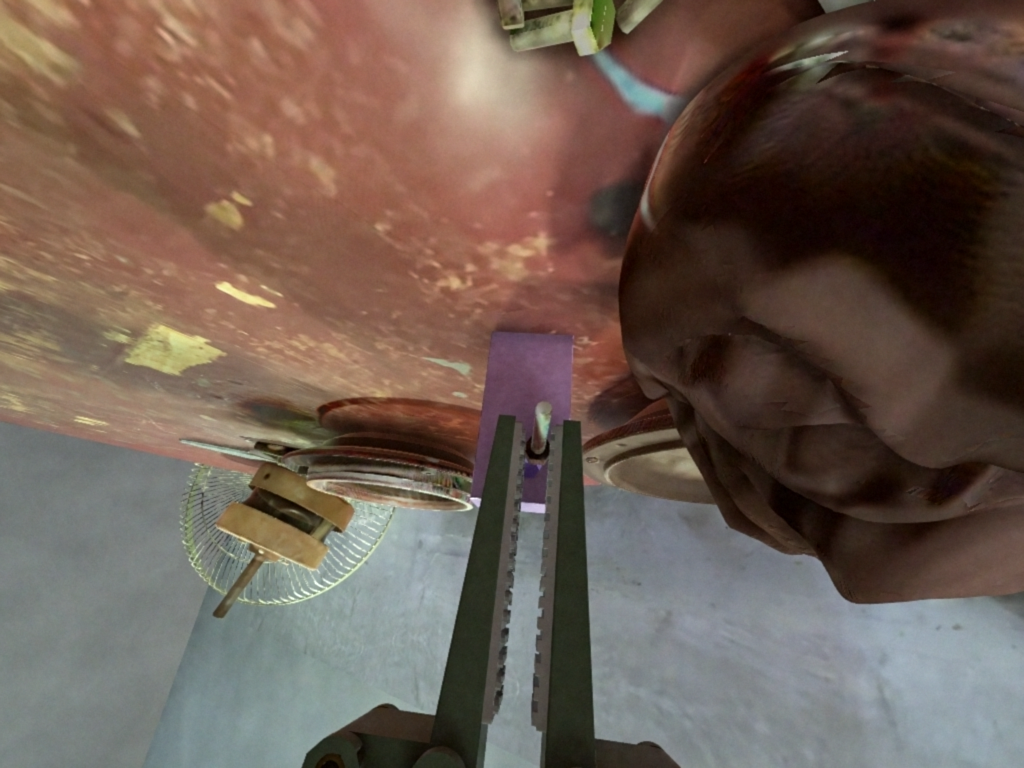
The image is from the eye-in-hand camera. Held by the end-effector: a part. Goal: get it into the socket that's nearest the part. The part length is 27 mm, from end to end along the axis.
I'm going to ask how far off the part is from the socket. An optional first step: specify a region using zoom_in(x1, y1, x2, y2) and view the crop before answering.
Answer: zoom_in(460, 390, 610, 540)
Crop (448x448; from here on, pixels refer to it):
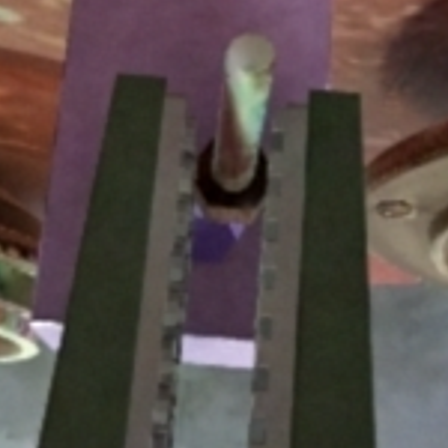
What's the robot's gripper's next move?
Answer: Swing the part's tail end 2.6° left and 10.5° down in the image, pivoting on its leading end. Shift the part 3.6 mm left and 2.2 mm up in the image. Then guide it straight in.
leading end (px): (230, 188)
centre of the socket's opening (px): (202, 224)
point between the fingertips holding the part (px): (233, 160)
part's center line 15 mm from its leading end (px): (236, 119)
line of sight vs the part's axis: 25.3°
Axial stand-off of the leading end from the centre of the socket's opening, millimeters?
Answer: Unclear from nearly end-on: probably 15 to 32 mm. A look from the side would help.
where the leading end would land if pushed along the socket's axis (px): (231, 242)
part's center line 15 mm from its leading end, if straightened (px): (229, 146)
